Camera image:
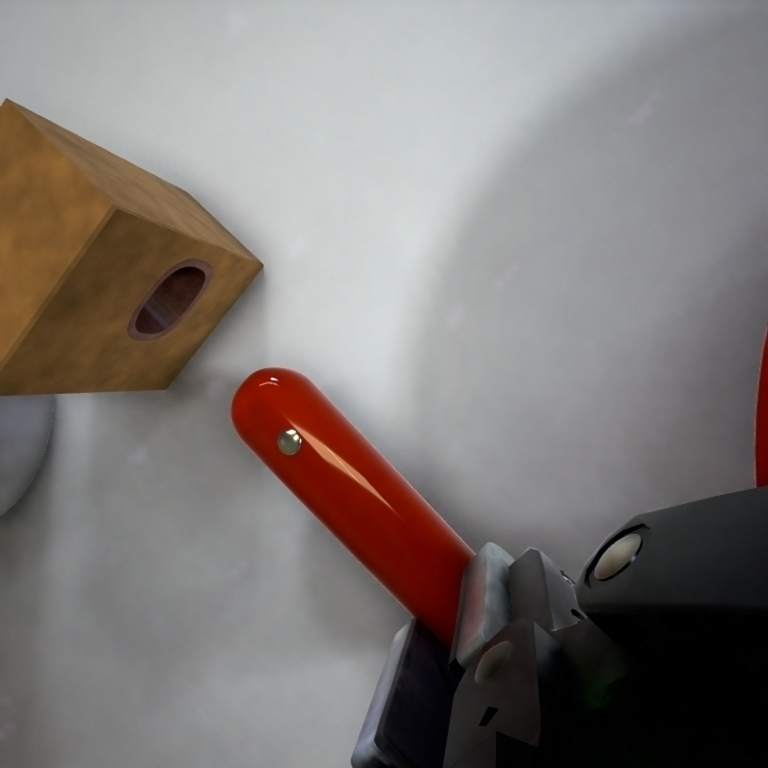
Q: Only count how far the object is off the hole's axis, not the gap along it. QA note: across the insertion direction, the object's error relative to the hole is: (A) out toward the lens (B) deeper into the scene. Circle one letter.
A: A
